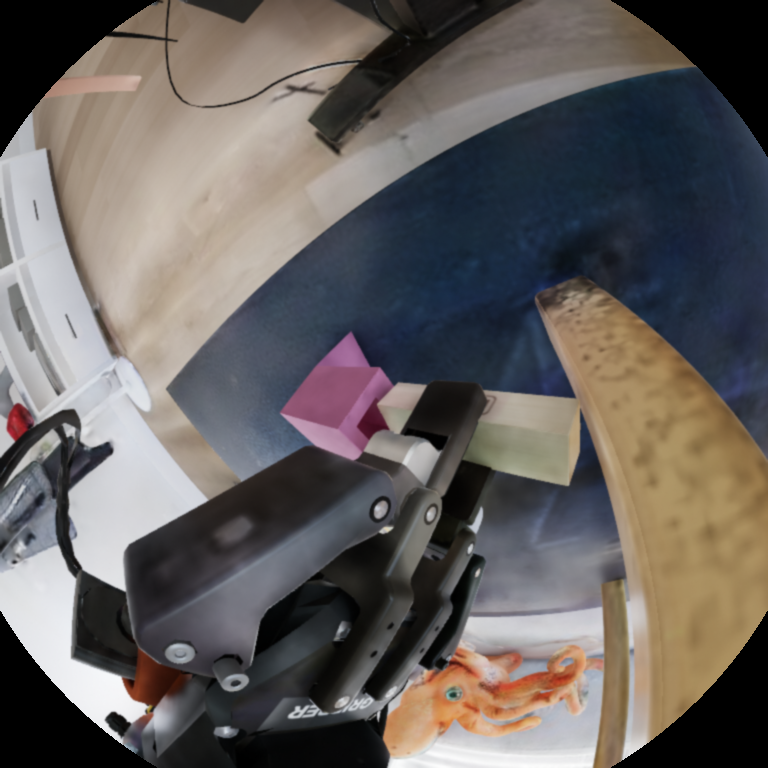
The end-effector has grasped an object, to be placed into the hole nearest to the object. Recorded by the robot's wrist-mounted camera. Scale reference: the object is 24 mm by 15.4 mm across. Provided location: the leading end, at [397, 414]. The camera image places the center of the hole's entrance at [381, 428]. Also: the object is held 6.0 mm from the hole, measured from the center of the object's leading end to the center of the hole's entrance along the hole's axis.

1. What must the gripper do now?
Twist the object 12° counterclockwise, as seen from its back end. Shift the object 7.5 mm toward the bottom of the picture and 2.6 mm to the near side. Then push it straight in.

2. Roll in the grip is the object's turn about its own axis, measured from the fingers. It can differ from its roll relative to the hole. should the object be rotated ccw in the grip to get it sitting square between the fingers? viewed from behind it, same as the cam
yes

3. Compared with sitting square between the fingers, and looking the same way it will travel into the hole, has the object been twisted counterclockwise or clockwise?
clockwise
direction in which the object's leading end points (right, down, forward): [-0.69, -0.07, 0.72]
